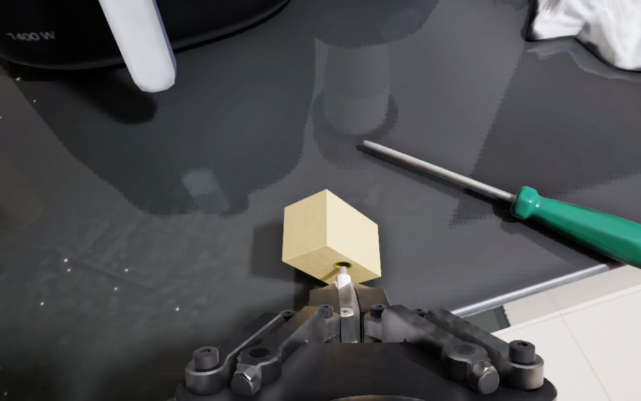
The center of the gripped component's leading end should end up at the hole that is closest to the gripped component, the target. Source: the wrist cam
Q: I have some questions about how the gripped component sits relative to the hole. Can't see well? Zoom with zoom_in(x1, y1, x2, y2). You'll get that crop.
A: zoom_in(280, 240, 380, 340)
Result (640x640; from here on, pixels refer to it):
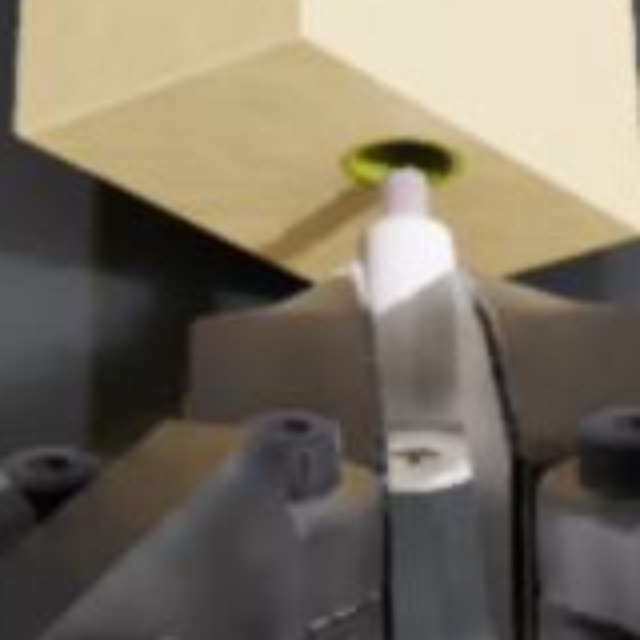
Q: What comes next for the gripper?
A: Swing the gripped component's rear end 3 degrees away from the camera, pivoting on its leading end. Shift the gripped component 0.7 mm towards the camera. Then slide it straight in.
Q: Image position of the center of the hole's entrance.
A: [402, 163]
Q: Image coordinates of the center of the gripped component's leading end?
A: [401, 174]
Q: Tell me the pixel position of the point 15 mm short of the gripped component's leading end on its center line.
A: [409, 355]
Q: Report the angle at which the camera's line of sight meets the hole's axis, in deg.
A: 65
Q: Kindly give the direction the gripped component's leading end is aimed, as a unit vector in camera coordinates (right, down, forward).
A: [-0.01, -0.81, 0.58]
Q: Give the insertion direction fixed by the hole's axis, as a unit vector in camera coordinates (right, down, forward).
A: [0.00, -0.84, 0.54]
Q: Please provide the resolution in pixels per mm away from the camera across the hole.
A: 5.5
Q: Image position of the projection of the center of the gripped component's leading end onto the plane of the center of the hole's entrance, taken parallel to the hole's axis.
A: [401, 167]
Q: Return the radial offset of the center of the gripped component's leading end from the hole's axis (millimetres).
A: 0.7
